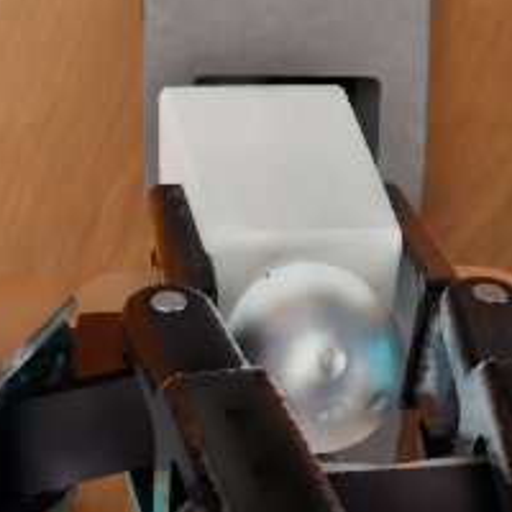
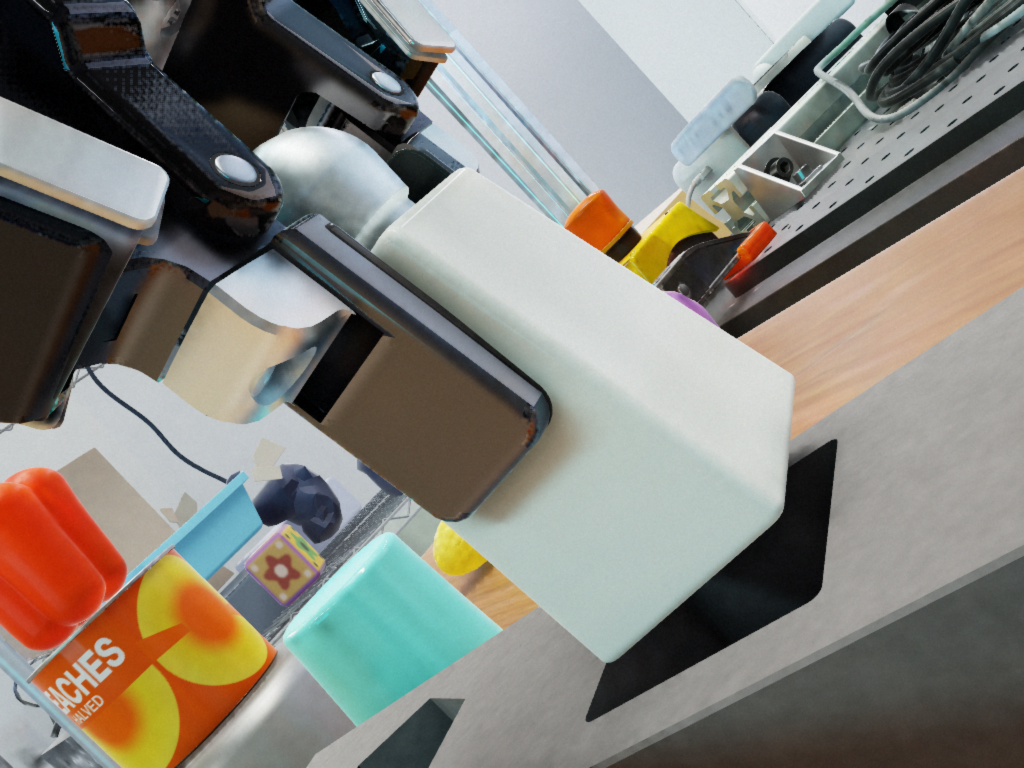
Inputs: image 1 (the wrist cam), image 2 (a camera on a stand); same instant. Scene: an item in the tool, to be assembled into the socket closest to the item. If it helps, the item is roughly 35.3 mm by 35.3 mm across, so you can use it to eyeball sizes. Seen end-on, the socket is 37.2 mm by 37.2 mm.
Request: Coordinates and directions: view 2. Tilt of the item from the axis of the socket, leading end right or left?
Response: right

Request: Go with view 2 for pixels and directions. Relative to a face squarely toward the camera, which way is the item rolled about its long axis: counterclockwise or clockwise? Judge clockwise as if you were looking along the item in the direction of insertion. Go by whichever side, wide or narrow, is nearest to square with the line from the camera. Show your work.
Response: Across its leading end, its midline runs from (631, 588) to (794, 437)
Square to the camera, that would run from (631, 620) to (784, 416)
So it's rolled about 32° clockwise
=> clockwise

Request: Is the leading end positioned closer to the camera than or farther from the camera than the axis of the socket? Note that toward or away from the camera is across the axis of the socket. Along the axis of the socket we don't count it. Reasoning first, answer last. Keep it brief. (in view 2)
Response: View 2: leading end at (707, 518), socket at (716, 574)
View 1: leading end at (249, 169), socket at (286, 167)
Let g be the gap along the axis, d the offset away from view 2's camera, and s the offset to the right in view 2
s ≈ 4.4 mm
In view 2 it looks 6.2 mm out along the axis: 0.94 g + 0.35 d - 0.01 s = 6.2
In view 1 it looks -6.6 mm across the axis (right is positive): -1.0 d - 0.07 s = -6.6
Solving: g = 4.3 mm, d = 6.3 mm
=> farther

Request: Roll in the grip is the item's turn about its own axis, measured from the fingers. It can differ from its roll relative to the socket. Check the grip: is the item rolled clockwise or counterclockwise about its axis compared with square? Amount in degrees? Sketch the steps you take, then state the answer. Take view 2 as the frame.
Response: Across its leading end, its midline runs from (631, 588) to (794, 437)
Square in the fingers, that would run from (632, 586) to (794, 439)
So it's rolled about 1° counterclockwise
=> counterclockwise, 1 degree

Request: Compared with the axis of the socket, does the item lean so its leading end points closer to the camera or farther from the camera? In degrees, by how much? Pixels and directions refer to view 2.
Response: closer, 1 degree

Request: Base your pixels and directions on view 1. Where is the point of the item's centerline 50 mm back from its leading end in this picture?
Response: (293, 299)

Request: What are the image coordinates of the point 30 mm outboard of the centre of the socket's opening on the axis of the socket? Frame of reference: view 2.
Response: (561, 411)

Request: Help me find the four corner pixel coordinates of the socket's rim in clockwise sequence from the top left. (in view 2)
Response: (645, 559), (838, 435), (821, 595), (582, 726)

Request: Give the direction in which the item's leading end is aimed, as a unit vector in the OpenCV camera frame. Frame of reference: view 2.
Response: [0.80, 0.60, 0.06]

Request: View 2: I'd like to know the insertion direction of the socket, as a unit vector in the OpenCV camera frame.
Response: [0.69, 0.72, 0.09]

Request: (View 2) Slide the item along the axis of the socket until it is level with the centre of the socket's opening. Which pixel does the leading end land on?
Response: (728, 539)

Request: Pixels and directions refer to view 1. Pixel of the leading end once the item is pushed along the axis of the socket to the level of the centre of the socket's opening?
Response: (248, 164)
